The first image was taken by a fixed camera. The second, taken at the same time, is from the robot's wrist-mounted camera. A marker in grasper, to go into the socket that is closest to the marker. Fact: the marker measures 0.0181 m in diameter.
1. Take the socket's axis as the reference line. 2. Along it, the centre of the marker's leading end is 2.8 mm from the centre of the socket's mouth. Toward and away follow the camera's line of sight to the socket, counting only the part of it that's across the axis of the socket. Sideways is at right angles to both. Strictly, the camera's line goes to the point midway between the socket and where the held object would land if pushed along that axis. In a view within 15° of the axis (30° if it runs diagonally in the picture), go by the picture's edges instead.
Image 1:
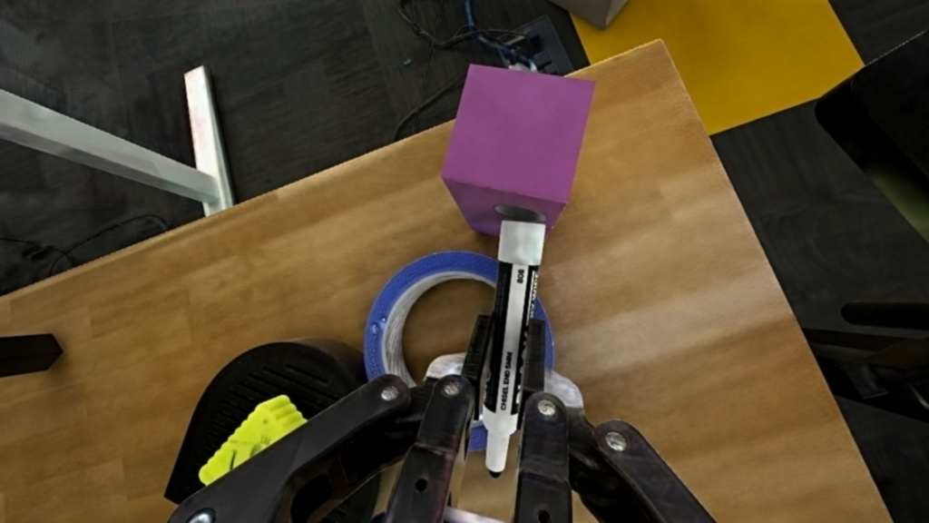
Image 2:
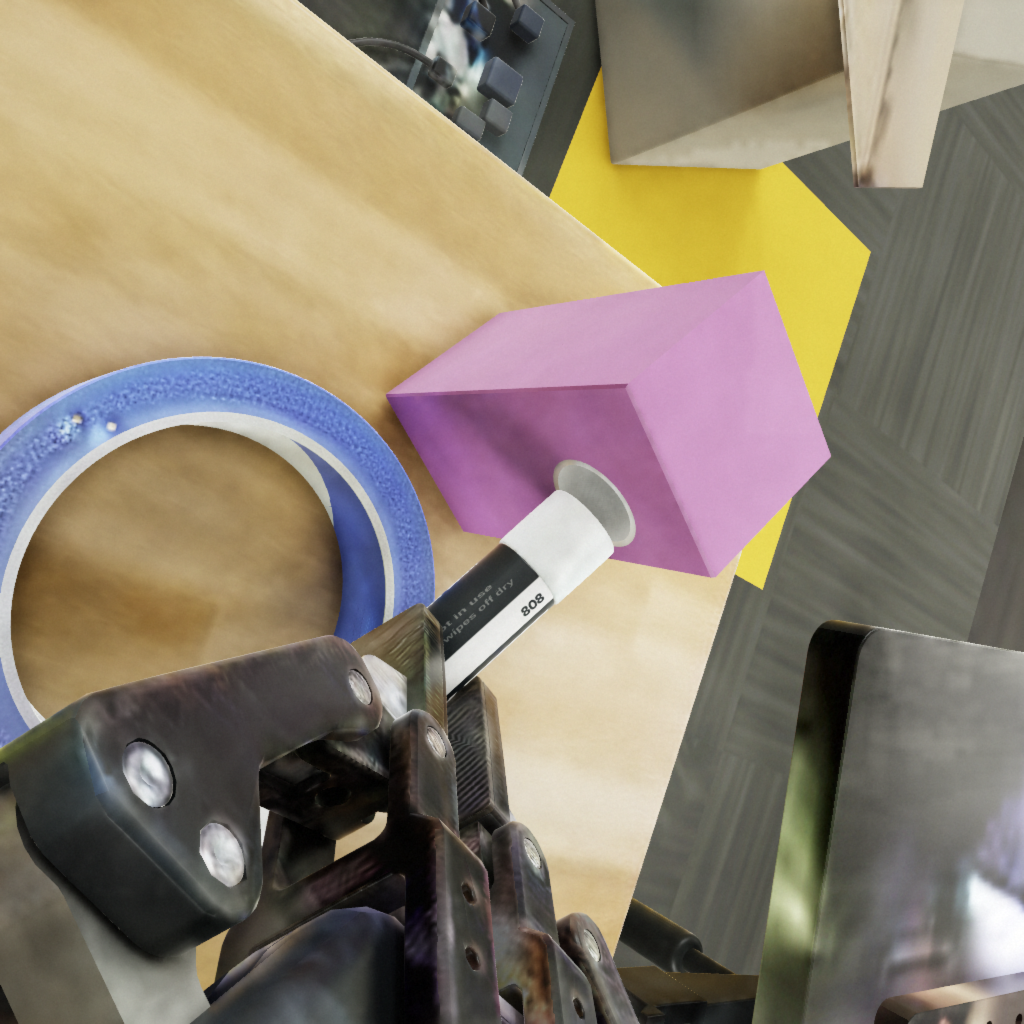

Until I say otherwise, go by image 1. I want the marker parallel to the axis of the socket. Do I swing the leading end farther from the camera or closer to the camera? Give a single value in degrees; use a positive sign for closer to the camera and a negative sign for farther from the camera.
-12
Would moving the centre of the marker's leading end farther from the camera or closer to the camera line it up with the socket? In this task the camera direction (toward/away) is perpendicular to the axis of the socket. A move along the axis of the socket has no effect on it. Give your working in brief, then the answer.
Image 1: leading end at (523, 222), socket at (518, 213)
Image 2: leading end at (584, 521), socket at (593, 503)
Let g be the gap along the axis, d the offset away from image 1's camera, and s the offset to the right in image 1
s ≈ 2.9 mm
In image 1 it looks 3.1 mm out along the axis: 0.97 g + 0.25 d = 3.1
In image 2 it looks 1.6 mm across the axis (down is positive): -0.52 d + 0.86 s = 1.6
Solving: g = 2.8 mm, d = 1.7 mm
Answer: Closer
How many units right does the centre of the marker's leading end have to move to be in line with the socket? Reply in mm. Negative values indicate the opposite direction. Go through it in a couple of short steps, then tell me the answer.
Leading end at (523, 222), socket at (518, 213)
Gap along the axis ≈ 2.8 mm
Pushed straight in, it lands at (525, 216)
Its miss has a component of 6.9 px right
Scale that way ≈ 2.42 px/mm
Offset = 6.9 / 2.42 = 2.9 mm
Answer: -2.9
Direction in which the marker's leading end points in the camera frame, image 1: [0.10, -0.99, -0.12]
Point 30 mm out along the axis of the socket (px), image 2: (495, 592)
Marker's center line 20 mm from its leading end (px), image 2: (516, 583)
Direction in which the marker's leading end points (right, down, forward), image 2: [0.73, -0.65, 0.21]
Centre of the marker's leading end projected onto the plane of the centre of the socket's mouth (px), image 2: (593, 513)
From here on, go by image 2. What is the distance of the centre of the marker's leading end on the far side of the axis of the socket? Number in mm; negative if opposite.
2.9
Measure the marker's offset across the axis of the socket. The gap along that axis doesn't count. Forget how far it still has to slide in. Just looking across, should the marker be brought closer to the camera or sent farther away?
closer
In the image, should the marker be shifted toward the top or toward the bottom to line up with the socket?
Toward the top
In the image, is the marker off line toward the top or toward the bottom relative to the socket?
Toward the bottom
